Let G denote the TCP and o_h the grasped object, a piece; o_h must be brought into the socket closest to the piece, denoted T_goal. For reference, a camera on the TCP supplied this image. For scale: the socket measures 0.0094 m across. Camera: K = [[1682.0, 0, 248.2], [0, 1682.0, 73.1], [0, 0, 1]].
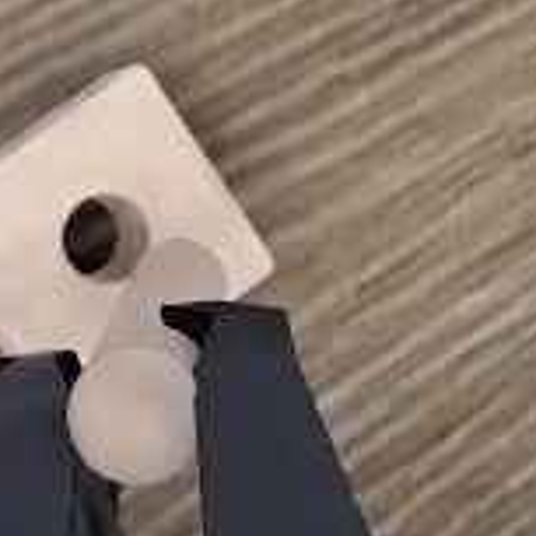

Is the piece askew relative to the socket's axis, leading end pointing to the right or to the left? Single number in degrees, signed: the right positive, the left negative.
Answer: +19
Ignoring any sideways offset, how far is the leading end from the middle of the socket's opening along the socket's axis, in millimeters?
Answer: Can't tell exactly from nearly end-on: probably 25 to 45 mm. A look from the side would help.
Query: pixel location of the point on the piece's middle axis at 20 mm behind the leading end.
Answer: (163, 325)
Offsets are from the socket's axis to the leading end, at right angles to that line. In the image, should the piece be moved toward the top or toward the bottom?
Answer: Top
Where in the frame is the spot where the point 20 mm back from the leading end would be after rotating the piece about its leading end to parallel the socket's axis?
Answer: (244, 297)
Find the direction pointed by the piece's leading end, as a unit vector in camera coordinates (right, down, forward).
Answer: [0.02, -0.03, 1.00]
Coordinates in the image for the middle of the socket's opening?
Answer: (107, 238)
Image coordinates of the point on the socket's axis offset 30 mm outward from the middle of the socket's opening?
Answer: (178, 245)
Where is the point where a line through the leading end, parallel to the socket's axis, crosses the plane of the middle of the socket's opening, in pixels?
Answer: (103, 271)
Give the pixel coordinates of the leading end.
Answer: (179, 285)
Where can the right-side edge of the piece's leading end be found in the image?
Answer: (227, 287)
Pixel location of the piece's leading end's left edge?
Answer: (131, 283)
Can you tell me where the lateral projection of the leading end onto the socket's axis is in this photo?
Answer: (184, 245)
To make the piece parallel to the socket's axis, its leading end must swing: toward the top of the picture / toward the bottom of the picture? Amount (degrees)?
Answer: 6° down
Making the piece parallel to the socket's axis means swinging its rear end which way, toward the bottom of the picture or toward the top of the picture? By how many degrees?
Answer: 6° up
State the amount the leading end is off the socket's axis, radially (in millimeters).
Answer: 3.7
